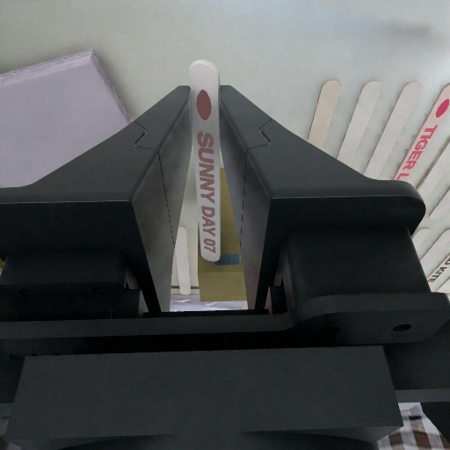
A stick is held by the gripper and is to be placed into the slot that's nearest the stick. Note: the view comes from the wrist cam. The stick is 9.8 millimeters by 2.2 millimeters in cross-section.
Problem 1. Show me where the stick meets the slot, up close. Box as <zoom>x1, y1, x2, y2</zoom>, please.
<zoom>170, 170, 270, 270</zoom>
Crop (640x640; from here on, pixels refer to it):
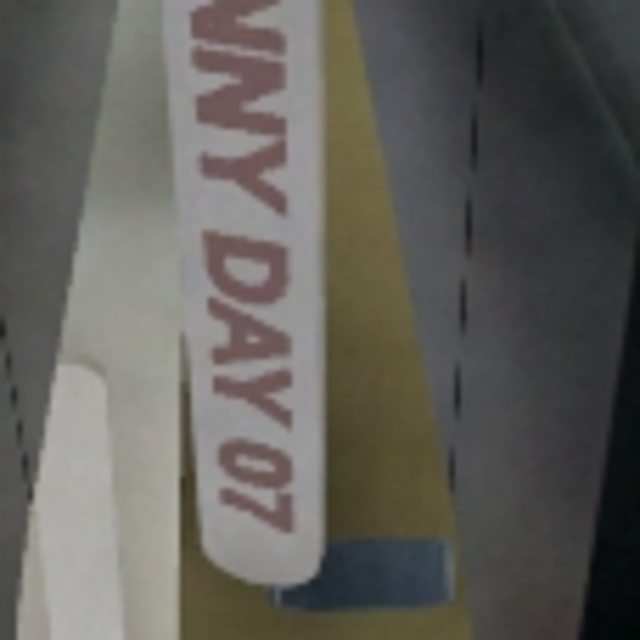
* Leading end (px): [263, 574]
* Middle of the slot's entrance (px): [360, 574]
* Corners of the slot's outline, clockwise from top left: [274, 543], [444, 539], [448, 606], [275, 610]
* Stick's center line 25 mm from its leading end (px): [256, 398]
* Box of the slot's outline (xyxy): [274, 539, 448, 610]
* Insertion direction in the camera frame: [0.00, 0.58, 0.81]
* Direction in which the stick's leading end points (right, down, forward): [-0.01, 0.59, 0.81]
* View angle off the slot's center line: 30.6°
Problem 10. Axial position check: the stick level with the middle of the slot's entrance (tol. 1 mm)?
Yes
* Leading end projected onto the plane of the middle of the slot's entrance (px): [263, 577]
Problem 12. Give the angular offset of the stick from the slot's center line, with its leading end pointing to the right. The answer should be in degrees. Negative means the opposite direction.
-0.5
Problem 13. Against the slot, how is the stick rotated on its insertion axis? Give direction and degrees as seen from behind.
Clockwise 14.4°
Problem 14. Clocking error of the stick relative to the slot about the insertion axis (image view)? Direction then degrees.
CW 14.4 deg
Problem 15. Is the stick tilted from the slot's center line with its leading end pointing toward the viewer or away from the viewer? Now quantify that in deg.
Toward, 0.8°
